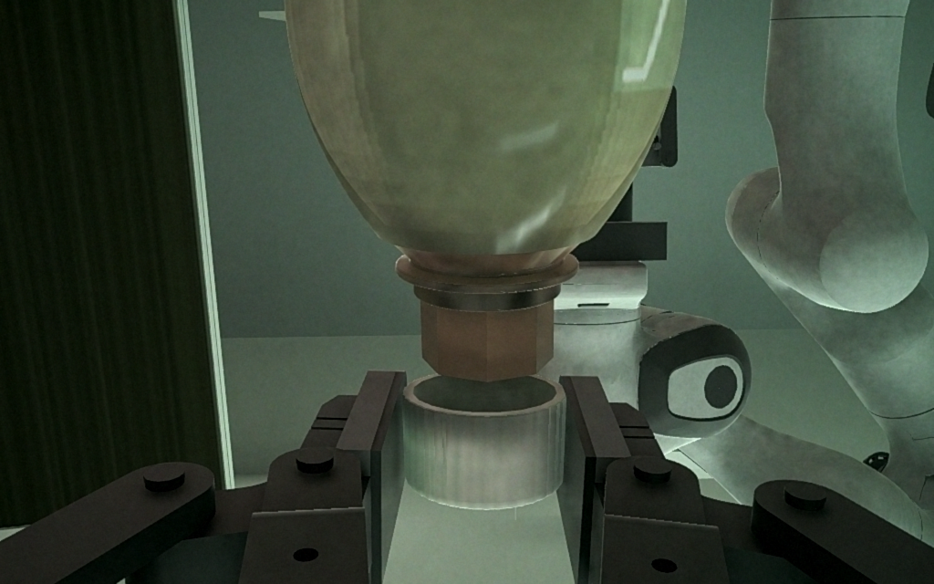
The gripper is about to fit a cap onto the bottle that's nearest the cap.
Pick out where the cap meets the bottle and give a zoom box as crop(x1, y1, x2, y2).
crop(380, 250, 670, 540)
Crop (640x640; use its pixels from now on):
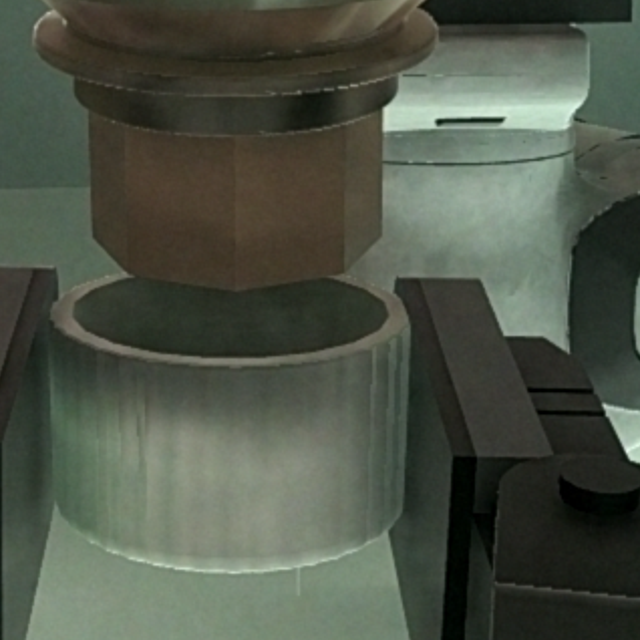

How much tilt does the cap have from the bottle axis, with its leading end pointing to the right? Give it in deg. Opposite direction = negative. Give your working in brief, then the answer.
Leading end at x=230, y=309
10 mm back along its center line: x=229, y=430
If it were straight, that would be at x=231, y=424
The difference has a component of 1.3 px to the left
At about 12.5 px/mm, that's 1.3 / 12.5 = 0.1 mm
Its tail end leans asin(0.1 / 10) = 1° that way, so its leading end points to the right
Final answer: 1

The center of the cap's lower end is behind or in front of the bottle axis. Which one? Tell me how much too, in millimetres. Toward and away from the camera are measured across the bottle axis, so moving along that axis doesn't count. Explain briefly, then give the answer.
Leading end at x=230, y=309, bottle at x=237, y=236
Gap along the axis ≈ 3.5 mm
Pushed straight on, it lands at x=229, y=267
Its miss has a component of 30.2 px toward the viewer
Scale that way ≈ 4.47 px/mm
Offset = 30.2 / 4.47 = 6.8 mm
Final answer: in front, 6.8 mm

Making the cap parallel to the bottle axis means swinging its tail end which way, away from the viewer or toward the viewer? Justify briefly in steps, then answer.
Leading end at x=230, y=309
10 mm back along its center line: x=229, y=430
If it were straight, that would be at x=231, y=424
The difference has a component of 6.0 px toward the viewer
At about 5.59 px/mm, that's 6.0 / 5.59 = 1.1 mm
Its tail end leans asin(1.1 / 10) = 6° that way, so its leading end points away from the viewer
Final answer: away
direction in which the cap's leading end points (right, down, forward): [0.00, -0.99, -0.17]
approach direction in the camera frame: [-0.01, -0.96, -0.28]
